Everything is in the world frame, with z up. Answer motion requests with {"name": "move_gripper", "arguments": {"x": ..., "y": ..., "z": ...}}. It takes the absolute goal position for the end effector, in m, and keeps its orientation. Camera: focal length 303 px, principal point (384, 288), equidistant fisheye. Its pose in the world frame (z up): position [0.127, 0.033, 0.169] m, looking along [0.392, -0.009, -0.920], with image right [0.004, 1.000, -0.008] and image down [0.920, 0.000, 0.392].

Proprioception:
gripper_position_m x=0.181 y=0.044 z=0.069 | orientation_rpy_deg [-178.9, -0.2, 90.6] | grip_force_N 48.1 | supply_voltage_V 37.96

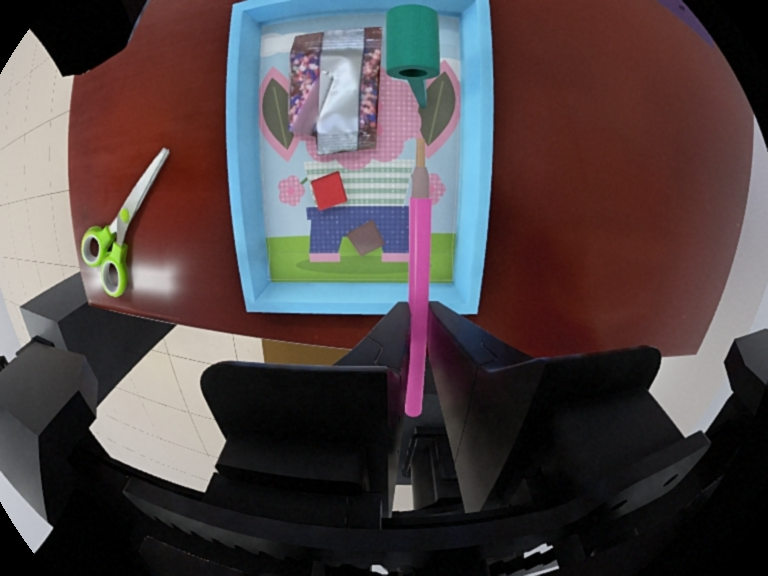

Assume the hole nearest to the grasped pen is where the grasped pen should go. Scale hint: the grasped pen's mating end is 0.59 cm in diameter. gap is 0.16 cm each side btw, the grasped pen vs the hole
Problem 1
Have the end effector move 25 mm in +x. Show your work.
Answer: Now at x=0.181 y=0.044 z=0.069
Move by x=0.025 y=0.000 z=0.000
x: 0.181 + 0.025 = 0.206
y: 0.044 + 0.000 = 0.044
z: 0.069 + 0.000 = 0.069
Final answer: {"name": "move_gripper", "arguments": {"x": 0.206, "y": 0.044, "z": 0.069}}

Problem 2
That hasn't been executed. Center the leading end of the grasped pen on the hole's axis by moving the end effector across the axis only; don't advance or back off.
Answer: {"name": "move_gripper", "arguments": {"x": 0.181, "y": 0.042, "z": 0.066}}
